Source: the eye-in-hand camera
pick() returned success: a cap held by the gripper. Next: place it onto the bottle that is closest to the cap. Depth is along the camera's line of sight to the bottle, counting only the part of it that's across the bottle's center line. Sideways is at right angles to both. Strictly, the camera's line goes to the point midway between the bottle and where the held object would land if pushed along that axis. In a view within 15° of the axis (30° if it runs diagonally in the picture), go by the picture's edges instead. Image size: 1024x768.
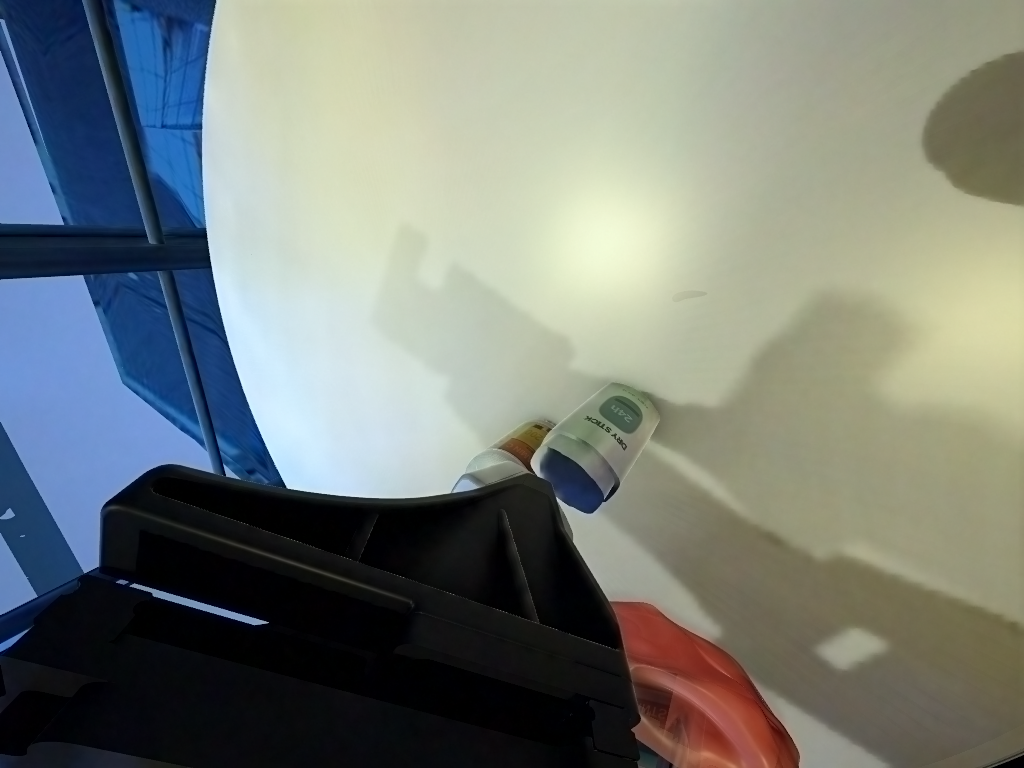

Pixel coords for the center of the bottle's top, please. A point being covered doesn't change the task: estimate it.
(565, 479)

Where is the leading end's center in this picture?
(528, 509)

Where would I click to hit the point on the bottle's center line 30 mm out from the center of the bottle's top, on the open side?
(535, 513)

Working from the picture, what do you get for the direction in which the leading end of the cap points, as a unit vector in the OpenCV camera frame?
[0.63, -0.02, 0.78]

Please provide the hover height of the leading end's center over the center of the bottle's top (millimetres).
32 mm

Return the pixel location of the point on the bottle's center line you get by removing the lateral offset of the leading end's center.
(533, 516)

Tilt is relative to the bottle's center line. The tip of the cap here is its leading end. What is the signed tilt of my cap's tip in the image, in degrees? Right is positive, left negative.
13°

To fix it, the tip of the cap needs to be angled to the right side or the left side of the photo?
It needs to be angled to the left side.

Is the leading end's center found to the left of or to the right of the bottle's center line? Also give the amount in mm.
left, 3 mm

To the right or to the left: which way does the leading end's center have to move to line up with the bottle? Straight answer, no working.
right

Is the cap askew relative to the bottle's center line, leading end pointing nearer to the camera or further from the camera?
further

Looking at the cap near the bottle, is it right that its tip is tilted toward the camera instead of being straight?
No

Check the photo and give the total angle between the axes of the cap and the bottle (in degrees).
16°
